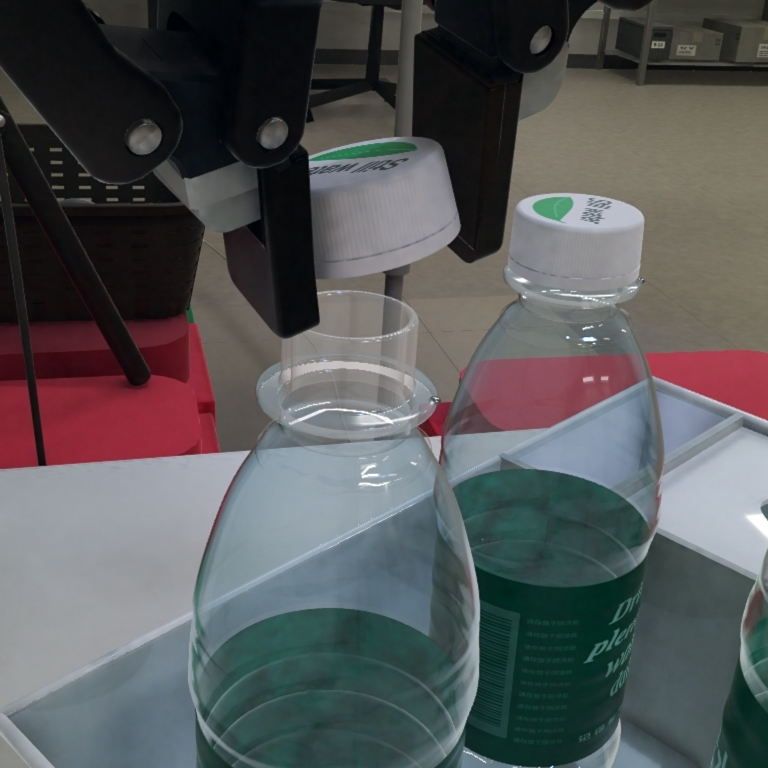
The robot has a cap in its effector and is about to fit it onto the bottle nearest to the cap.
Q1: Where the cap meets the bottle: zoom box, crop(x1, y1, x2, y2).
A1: crop(250, 120, 540, 410)
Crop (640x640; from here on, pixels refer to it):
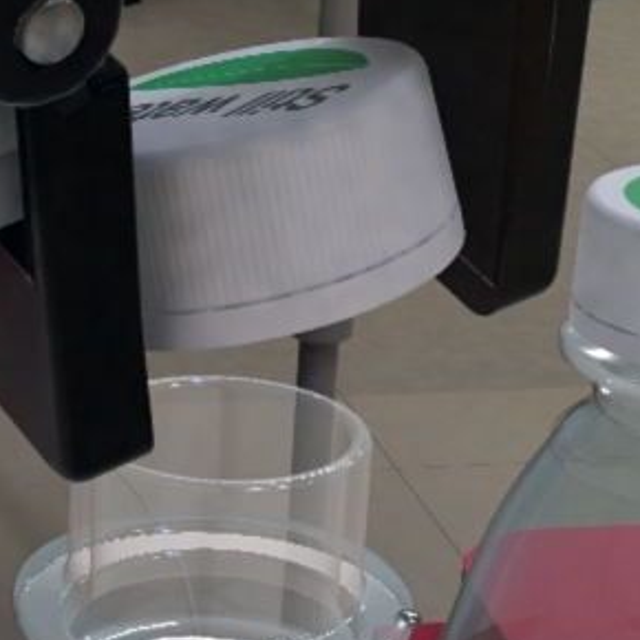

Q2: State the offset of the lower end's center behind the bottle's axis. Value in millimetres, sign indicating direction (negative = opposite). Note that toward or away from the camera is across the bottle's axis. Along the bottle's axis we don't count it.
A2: +1.3

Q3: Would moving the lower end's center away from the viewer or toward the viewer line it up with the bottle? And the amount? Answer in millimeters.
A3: 1.3 mm toward

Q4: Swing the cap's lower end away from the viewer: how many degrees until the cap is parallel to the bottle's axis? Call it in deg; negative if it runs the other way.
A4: 0

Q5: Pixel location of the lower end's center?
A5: (267, 274)

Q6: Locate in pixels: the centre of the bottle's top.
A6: (221, 426)

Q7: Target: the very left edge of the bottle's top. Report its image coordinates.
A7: (68, 418)

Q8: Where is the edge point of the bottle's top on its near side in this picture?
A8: (217, 486)

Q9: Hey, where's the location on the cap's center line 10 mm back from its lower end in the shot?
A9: (241, 157)

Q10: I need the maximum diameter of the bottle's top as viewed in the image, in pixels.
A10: 304

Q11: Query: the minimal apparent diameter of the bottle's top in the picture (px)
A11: 113

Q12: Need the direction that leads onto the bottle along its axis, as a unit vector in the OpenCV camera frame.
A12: [-0.06, 0.90, 0.43]

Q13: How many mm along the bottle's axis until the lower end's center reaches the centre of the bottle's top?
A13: 13.0 mm

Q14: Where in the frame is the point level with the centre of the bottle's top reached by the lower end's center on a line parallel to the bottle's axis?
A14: (260, 422)

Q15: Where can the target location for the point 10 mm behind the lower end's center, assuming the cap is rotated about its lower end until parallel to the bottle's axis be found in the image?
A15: (274, 155)
